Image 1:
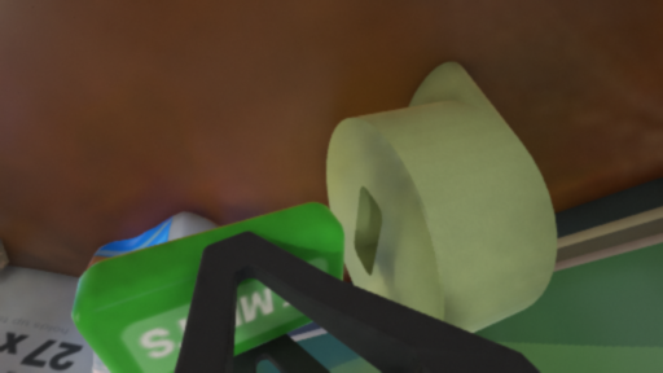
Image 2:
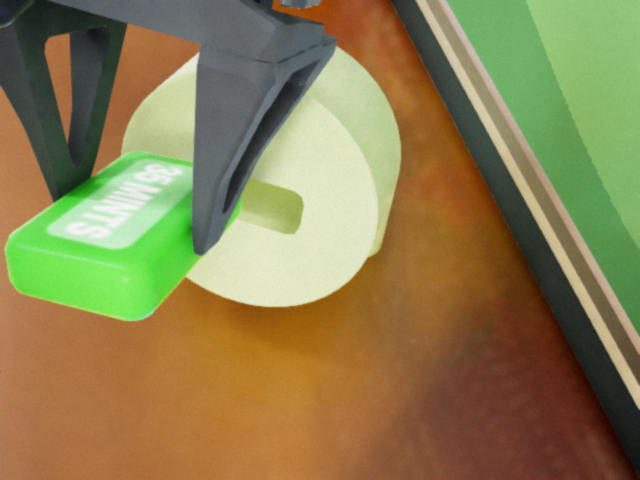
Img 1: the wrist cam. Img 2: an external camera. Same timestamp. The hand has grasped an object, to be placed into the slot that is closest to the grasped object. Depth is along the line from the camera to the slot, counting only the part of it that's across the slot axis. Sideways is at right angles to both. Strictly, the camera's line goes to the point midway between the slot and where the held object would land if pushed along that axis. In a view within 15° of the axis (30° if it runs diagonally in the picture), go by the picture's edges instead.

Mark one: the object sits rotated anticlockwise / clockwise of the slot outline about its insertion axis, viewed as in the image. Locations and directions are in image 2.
anticlockwise
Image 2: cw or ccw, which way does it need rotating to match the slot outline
cw
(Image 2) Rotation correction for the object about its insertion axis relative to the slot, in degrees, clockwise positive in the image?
+7
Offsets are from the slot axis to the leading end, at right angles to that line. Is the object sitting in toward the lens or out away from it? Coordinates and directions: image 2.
in
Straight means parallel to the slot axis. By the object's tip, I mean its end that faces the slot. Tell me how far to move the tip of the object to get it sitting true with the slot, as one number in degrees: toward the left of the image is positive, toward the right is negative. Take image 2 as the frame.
5°
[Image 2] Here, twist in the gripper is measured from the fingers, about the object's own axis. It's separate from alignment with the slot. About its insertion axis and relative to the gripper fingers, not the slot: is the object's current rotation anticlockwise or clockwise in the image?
anticlockwise
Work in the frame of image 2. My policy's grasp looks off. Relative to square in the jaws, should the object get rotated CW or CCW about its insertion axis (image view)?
CW
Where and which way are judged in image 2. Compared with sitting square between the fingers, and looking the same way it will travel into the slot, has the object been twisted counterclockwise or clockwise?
counterclockwise
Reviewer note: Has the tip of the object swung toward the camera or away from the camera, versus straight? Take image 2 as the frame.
The tip has swung 3° away from the camera.
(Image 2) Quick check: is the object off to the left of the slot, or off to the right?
It's off to the left.
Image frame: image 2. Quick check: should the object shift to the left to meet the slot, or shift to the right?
It should shift to the right.
